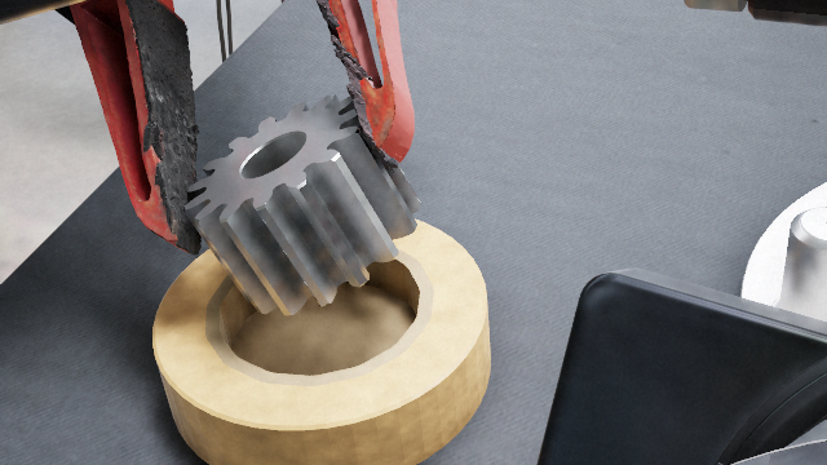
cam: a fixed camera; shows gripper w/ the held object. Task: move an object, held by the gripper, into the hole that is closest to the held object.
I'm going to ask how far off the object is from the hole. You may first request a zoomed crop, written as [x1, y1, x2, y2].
[100, 15, 550, 465]
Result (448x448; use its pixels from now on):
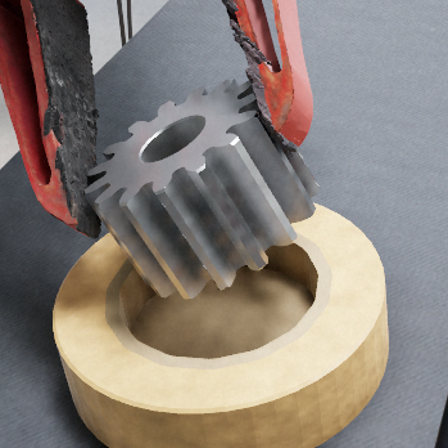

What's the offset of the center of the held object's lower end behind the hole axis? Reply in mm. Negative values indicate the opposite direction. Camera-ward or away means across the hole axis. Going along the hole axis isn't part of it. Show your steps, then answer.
Leading end at (232,232), hole at (218,288)
Gap along the axis ≈ 11.7 mm
Pushed straight in, it lands at (238,274)
Its miss has a component of 10.2 px away from the viewer
Scale that way ≈ 2.91 px/mm
Offset = 10.2 / 2.91 = 3.5 mm
Answer: +3.5

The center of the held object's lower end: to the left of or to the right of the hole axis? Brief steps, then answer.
Leading end at (232,232), hole at (218,288)
Gap along the axis ≈ 11.7 mm
Pushed straight in, it lands at (238,274)
Its miss has a component of 22.3 px to the right
Scale that way ≈ 4.59 px/mm
Offset = 22.3 / 4.59 = 4.9 mm
Answer: Right

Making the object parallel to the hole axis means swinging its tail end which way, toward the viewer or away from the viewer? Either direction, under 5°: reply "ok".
Toward

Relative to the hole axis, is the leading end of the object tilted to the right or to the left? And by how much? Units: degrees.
21° right

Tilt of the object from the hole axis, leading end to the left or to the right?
Right
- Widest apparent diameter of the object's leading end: 197 px
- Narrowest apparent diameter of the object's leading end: 88 px
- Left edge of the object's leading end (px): (146,278)
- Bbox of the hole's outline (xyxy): [119, 226, 318, 357]
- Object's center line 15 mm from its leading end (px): (197,177)
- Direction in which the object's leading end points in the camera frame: [0.45, 0.76, 0.47]
